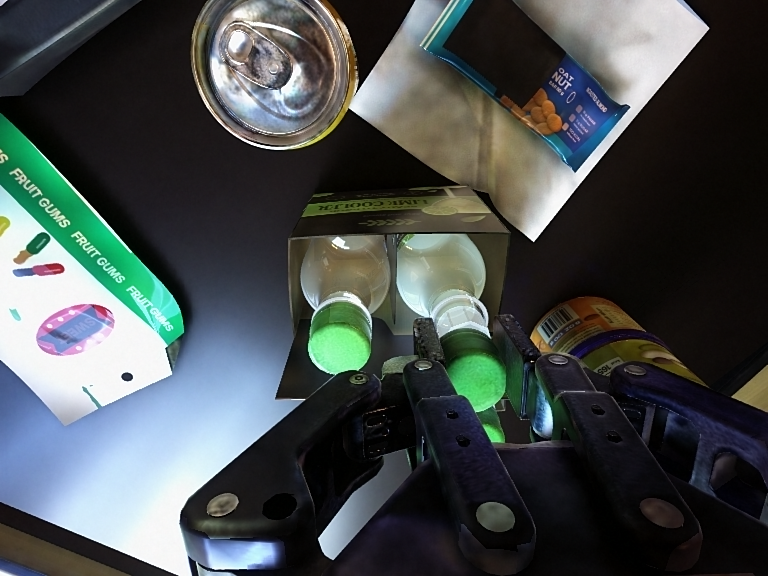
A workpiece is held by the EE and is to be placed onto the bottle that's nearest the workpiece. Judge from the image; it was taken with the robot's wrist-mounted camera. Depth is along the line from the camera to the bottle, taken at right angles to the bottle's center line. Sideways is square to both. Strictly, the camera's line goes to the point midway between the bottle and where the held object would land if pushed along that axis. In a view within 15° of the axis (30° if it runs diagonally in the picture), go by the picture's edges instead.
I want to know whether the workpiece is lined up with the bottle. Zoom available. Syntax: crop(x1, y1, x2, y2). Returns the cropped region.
crop(410, 290, 540, 420)
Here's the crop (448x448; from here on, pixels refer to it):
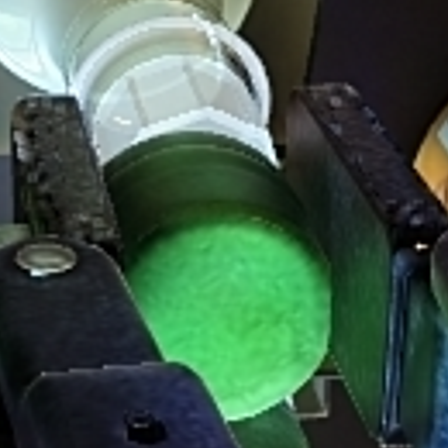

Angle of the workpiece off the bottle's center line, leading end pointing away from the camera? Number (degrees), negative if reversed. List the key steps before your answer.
Leading end at [184, 238]
10 mm back along its center line: [201, 282]
If it were straight, that would be at [203, 292]
The difference has a component of 9.5 px closer to the camera
At about 7.86 px/mm, that's 9.5 / 7.86 = 1.2 mm
Its rear end leans asin(1.2 / 10) = 7° that way, so its leading end points farther from the camera
So: 7

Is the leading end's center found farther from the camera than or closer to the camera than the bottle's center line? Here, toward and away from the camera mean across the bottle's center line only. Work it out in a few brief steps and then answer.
Leading end at [184, 238], bottle at [196, 184]
Gap along the axis ≈ 13.0 mm
Pushed straight on, it lands at [162, 176]
Its miss has a component of 18.8 px closer to the camera
Scale that way ≈ 7.18 px/mm
Offset = 18.8 / 7.18 = 2.6 mm
So: Closer

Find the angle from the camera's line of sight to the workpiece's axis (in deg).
29°
